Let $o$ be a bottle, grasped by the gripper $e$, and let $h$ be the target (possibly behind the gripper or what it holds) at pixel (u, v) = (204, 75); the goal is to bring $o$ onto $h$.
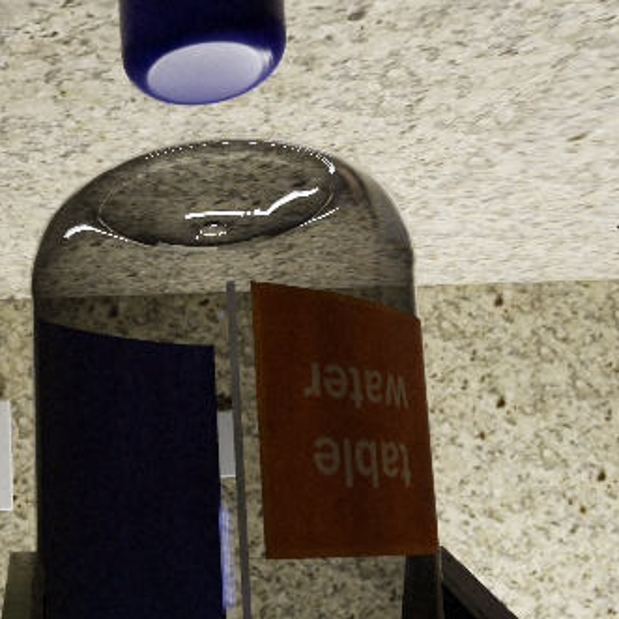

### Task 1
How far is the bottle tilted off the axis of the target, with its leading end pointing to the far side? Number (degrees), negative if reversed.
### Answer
0
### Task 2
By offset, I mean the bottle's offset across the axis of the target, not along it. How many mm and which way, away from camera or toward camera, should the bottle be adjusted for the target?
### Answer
4.1 mm toward the camera.
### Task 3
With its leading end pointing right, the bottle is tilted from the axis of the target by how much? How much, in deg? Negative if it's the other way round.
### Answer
1
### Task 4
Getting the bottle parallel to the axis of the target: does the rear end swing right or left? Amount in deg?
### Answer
Right, 1 deg
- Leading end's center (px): (212, 199)
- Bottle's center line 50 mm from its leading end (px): (224, 462)
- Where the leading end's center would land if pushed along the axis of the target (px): (205, 86)
